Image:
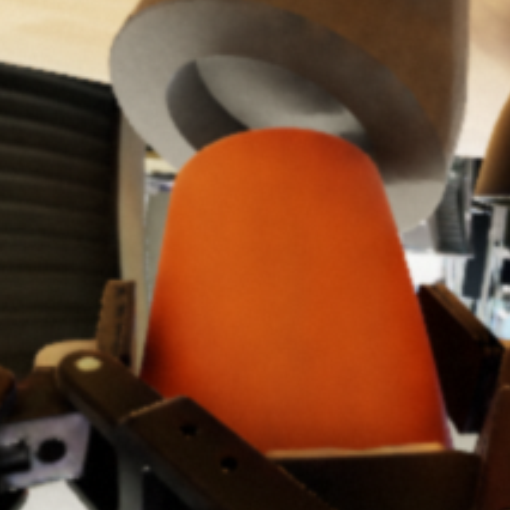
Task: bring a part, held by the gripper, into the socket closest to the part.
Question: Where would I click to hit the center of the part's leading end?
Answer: (276, 183)

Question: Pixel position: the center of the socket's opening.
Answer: (268, 138)

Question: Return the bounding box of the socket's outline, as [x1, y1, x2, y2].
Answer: [165, 55, 377, 205]

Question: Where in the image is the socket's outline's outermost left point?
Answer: (166, 90)

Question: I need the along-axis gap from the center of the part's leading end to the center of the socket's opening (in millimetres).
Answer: 14

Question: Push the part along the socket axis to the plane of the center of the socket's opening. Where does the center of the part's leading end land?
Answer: (294, 143)

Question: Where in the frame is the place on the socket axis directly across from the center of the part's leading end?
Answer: (248, 177)

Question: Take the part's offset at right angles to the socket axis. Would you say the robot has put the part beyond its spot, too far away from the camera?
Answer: No

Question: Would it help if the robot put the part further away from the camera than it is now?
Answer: Yes

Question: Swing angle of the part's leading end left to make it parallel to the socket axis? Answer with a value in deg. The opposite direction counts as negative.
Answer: -25

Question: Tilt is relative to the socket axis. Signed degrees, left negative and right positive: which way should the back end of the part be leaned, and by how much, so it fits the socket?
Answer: -25°

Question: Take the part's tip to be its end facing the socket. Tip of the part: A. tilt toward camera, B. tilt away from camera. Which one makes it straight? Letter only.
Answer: A
